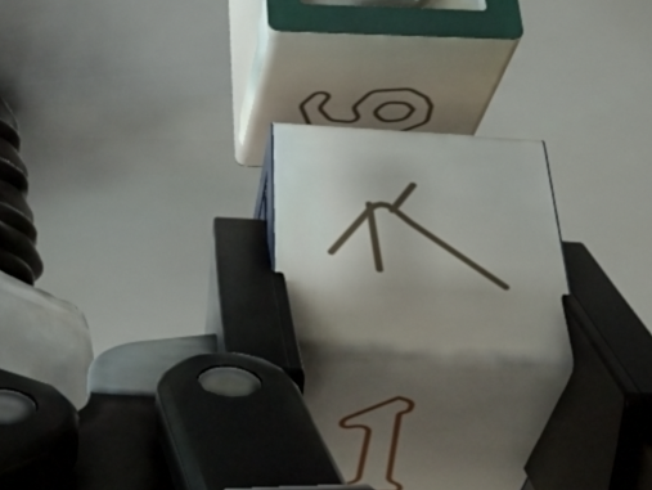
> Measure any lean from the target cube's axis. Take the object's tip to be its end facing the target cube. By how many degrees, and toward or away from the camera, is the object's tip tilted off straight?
11 degrees, away from the camera.

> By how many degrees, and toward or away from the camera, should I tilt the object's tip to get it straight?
11 degrees, toward the camera.

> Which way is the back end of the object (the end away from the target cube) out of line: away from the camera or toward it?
Toward it

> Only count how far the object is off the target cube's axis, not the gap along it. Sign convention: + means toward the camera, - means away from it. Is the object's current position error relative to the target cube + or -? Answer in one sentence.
The error is -.

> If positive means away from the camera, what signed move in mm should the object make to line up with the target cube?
-1.6 mm
